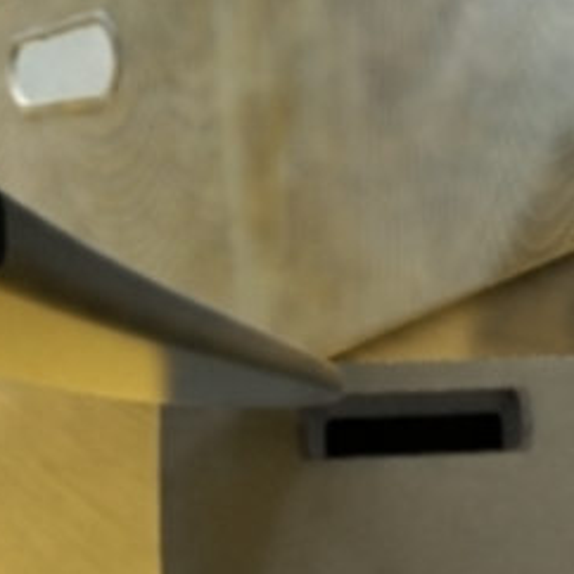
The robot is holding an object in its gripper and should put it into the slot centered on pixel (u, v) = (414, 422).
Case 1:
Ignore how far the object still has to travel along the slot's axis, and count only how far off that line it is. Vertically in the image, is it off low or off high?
High

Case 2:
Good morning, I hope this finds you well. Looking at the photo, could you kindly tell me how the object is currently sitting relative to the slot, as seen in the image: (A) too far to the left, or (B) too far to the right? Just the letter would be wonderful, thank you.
A

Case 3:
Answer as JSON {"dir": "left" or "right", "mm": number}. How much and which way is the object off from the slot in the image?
{"dir": "left", "mm": 16.0}

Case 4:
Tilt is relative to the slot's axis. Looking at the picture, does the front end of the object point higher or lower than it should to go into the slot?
higher

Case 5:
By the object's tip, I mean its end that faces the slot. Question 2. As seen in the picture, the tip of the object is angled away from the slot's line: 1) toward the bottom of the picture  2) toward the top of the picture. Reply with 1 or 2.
2

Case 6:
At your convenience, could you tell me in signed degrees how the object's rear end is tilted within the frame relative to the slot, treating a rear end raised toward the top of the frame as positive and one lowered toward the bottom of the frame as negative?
-7°
